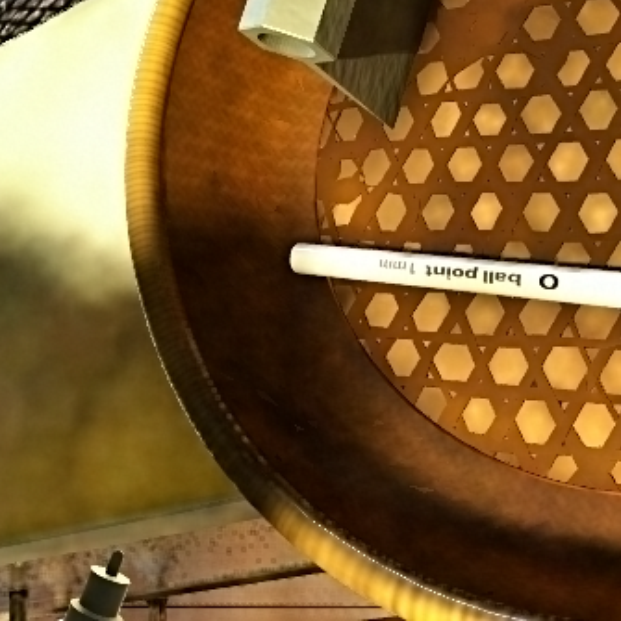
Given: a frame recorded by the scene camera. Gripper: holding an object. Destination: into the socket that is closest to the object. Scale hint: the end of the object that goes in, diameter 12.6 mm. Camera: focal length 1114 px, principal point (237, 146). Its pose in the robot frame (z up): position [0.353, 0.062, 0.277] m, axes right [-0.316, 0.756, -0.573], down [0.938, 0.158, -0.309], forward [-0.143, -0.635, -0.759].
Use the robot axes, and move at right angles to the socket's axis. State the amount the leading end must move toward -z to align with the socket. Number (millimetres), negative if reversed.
2.7
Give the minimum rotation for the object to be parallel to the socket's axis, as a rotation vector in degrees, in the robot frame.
[0, 2, 2]
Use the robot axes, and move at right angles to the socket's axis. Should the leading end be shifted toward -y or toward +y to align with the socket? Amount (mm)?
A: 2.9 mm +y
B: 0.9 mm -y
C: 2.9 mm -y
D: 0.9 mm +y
C
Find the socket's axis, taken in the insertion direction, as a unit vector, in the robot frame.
[-1.00, 0.00, 0.00]
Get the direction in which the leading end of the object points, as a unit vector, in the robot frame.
[-1.00, 0.04, -0.03]
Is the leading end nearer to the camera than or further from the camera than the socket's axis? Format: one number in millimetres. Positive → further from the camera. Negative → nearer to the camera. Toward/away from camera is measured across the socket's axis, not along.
-3.9
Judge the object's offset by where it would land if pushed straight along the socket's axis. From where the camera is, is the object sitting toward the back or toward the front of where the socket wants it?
front
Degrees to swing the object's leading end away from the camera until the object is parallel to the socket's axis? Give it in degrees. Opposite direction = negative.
0
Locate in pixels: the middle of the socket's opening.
(286, 45)
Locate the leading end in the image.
(119, 550)
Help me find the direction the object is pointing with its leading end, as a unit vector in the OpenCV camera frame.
[0.36, -0.92, 0.15]
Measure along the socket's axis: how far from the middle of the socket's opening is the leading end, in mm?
120.3 mm
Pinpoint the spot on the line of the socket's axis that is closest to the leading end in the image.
(118, 546)
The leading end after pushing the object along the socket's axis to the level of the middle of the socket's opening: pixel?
(289, 42)
